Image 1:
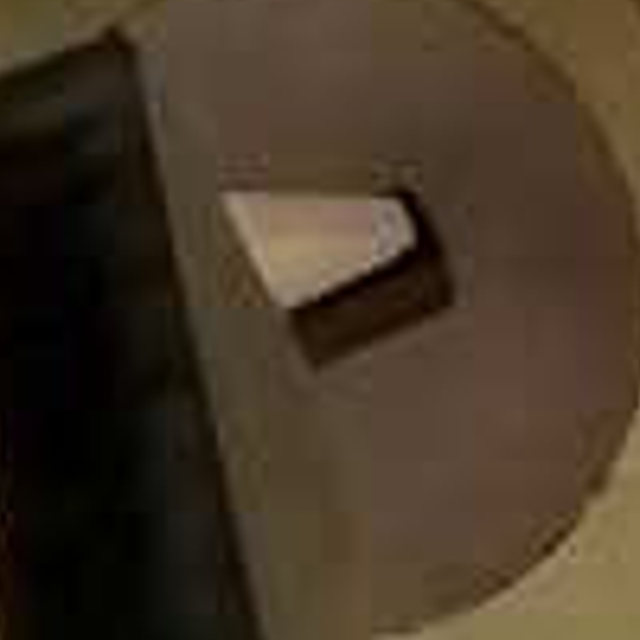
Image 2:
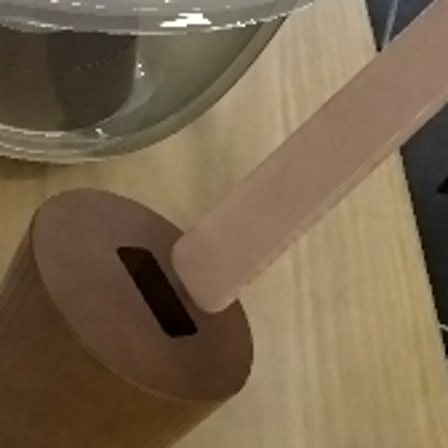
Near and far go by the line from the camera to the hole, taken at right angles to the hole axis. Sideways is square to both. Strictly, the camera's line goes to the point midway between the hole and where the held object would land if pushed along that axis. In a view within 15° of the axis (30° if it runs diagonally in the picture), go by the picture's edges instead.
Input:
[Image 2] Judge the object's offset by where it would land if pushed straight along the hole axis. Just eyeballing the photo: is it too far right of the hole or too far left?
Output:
It's too far right.
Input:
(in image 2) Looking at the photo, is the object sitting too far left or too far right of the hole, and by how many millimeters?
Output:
Too far right, 3.0 mm
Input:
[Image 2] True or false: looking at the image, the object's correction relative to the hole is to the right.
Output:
False
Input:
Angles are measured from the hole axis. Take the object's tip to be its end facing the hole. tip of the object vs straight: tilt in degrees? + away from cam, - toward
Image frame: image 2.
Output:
-7.9°
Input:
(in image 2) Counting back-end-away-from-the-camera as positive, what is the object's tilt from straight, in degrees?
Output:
7.9 degrees
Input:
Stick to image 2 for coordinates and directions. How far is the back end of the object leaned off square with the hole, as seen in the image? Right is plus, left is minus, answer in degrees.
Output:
5.5°
